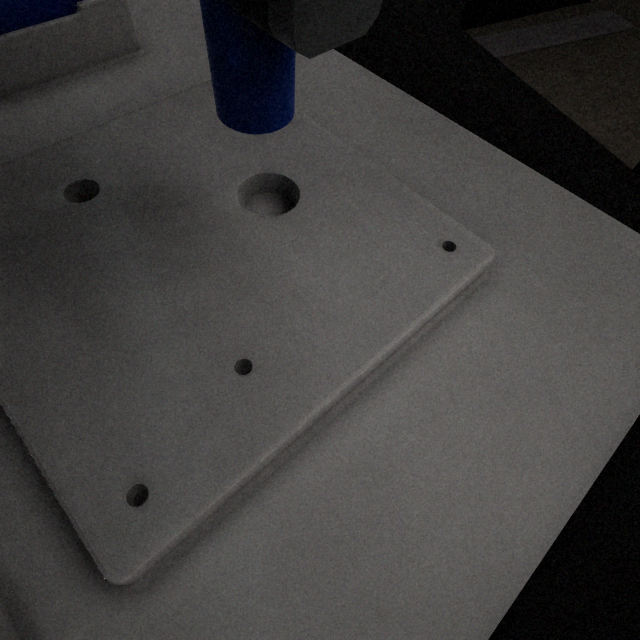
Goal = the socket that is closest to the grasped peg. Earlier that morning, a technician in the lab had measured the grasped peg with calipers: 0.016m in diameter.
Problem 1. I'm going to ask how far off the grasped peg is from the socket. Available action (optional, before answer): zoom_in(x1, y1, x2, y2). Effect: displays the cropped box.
zoom_in(100, 0, 470, 370)
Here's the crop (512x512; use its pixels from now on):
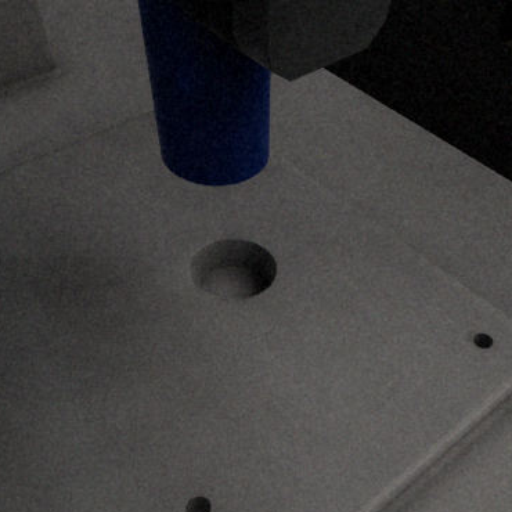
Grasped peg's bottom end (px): (215, 154)
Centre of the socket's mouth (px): (232, 267)
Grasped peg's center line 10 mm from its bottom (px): (211, 86)
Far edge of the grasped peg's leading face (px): (214, 123)
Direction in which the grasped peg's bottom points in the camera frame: [-0.06, 0.52, 0.85]
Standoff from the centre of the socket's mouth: 29.3 mm
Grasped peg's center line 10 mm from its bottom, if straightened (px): (210, 85)

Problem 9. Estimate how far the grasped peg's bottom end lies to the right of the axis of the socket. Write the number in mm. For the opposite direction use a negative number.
-1.7

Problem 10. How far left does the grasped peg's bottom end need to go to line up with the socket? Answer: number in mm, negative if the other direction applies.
-1.7

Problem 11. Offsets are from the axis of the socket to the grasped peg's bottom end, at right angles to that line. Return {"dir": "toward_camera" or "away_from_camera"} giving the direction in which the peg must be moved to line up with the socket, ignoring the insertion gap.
{"dir": "away_from_camera"}

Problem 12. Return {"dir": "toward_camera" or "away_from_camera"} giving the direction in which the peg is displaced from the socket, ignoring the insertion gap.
{"dir": "toward_camera"}
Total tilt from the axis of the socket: 1 deg
